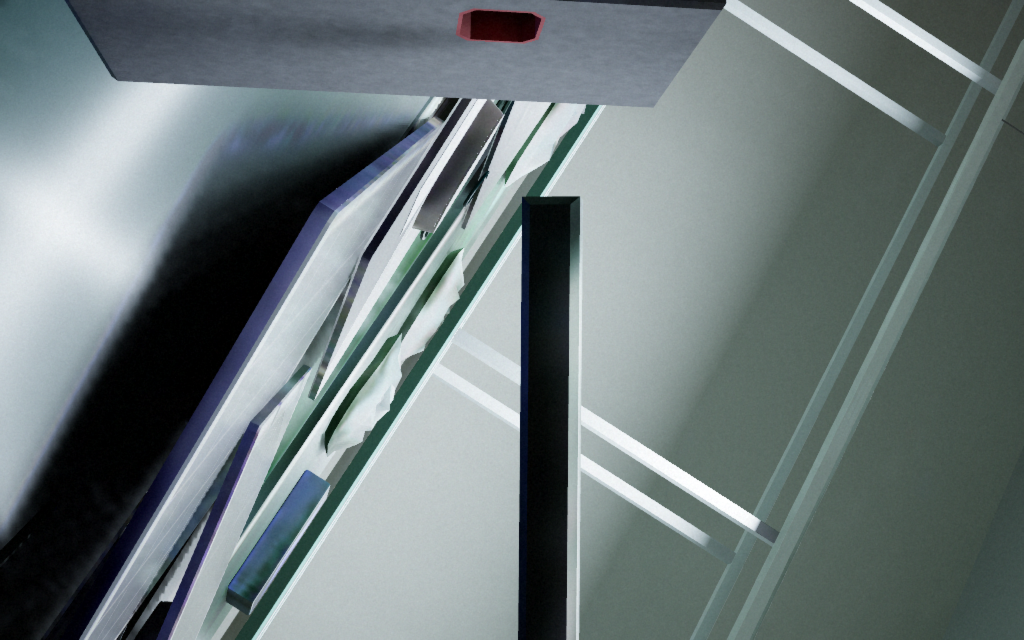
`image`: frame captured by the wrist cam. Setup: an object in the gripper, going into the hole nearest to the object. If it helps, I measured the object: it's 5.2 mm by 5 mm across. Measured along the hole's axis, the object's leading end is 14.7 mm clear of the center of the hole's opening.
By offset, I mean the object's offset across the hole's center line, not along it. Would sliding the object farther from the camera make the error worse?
Yes
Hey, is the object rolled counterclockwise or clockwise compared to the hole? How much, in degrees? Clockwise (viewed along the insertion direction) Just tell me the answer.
14° counterclockwise
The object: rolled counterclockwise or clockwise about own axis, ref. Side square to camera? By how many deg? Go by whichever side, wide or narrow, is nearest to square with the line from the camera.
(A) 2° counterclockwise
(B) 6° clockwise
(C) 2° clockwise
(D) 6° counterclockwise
D
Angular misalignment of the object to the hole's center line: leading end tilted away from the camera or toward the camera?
Toward
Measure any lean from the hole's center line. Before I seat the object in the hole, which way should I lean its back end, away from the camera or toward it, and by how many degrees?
Toward the camera, by 9 degrees.
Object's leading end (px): (552,198)
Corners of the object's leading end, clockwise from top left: (520,195), (579,195), (583,200), (527,201)
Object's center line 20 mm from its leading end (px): (550,418)
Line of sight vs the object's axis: 84°
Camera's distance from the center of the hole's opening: 11.1 cm
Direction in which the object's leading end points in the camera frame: [0.01, -1.00, 0.00]
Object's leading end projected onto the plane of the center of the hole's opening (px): (554,44)
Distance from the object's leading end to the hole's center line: 6 mm
